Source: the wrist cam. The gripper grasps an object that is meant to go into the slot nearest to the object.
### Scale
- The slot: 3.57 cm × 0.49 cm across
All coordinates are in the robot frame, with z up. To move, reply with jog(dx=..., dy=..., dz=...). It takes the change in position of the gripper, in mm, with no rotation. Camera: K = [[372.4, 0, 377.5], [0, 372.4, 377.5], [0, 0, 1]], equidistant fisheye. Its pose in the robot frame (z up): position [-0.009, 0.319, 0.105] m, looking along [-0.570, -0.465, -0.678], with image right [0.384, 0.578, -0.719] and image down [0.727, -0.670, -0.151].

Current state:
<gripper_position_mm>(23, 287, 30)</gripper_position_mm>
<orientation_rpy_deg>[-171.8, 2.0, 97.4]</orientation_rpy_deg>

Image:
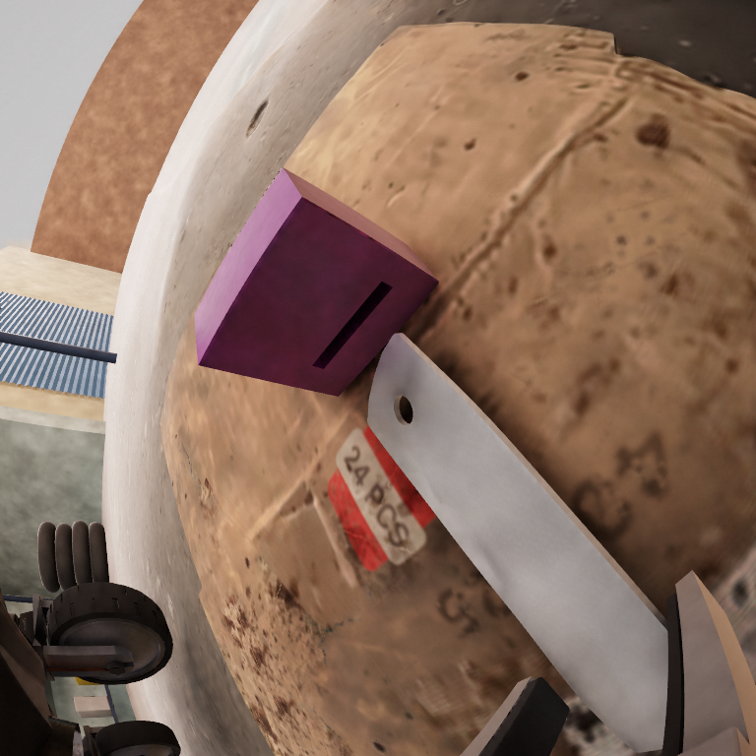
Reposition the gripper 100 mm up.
jog(dx=0, dy=0, dz=100)
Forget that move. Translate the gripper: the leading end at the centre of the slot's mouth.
jog(dx=-18, dy=1, dz=3)
